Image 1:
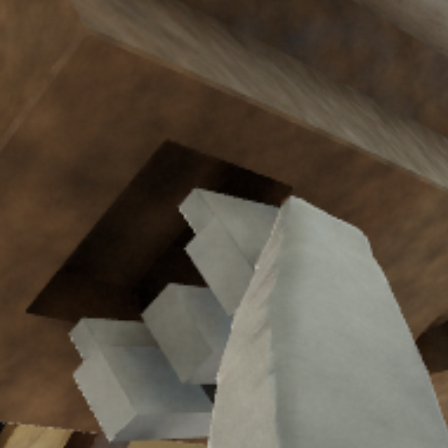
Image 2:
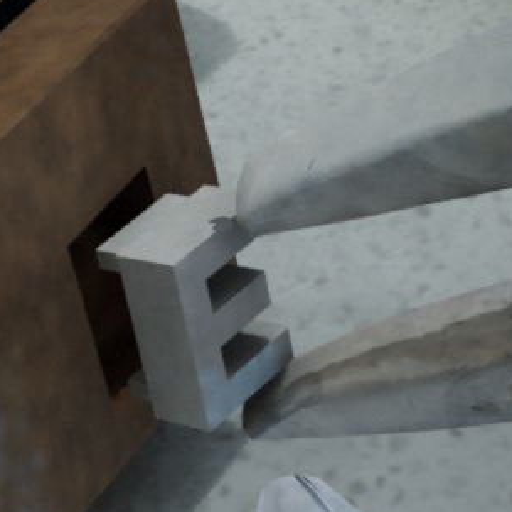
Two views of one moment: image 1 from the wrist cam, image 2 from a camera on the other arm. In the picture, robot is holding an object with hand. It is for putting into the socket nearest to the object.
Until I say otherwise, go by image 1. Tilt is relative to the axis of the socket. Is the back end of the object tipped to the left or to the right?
right
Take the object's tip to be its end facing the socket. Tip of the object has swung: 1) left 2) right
1
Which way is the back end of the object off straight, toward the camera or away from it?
Away from the camera, by 7°.
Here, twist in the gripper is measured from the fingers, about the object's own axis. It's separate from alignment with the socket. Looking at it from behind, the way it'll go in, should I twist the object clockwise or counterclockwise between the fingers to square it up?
counterclockwise
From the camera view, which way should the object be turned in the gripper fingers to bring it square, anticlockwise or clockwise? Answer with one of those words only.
anticlockwise
